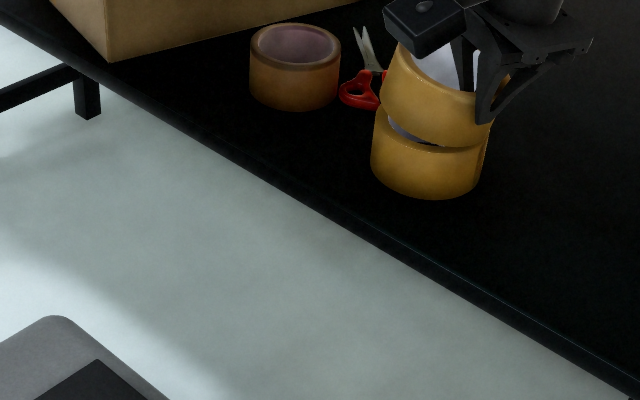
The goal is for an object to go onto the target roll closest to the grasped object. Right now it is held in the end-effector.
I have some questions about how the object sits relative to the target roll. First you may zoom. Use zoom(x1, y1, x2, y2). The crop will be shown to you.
zoom(360, 0, 550, 190)
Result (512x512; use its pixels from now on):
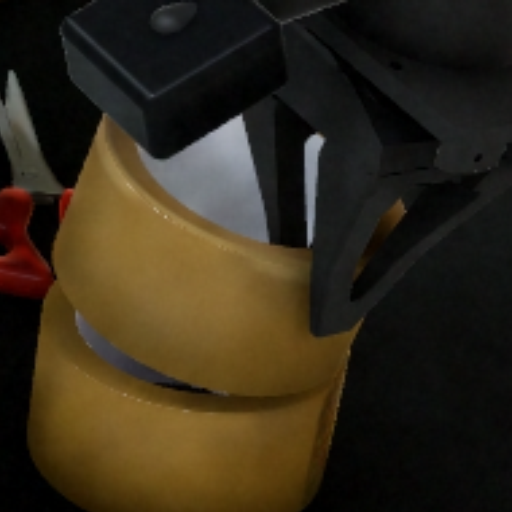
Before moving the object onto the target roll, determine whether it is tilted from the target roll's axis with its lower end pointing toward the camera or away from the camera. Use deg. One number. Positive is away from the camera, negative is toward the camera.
1
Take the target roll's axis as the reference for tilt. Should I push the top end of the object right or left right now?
Left
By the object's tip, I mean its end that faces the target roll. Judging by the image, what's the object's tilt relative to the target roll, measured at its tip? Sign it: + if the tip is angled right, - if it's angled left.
-12°
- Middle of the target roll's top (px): [195, 325]
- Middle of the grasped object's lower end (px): [200, 296]
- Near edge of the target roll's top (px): [181, 411]
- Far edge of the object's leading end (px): [214, 215]
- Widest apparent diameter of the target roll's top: 310 px
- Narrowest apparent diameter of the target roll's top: 165 px
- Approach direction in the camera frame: [-0.07, 0.79, 0.61]
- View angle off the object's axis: 58 degrees
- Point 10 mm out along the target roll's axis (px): [200, 297]
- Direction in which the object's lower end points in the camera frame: [-0.27, 0.72, 0.64]
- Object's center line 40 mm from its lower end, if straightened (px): [219, 182]
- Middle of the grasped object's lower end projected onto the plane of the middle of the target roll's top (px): [195, 325]
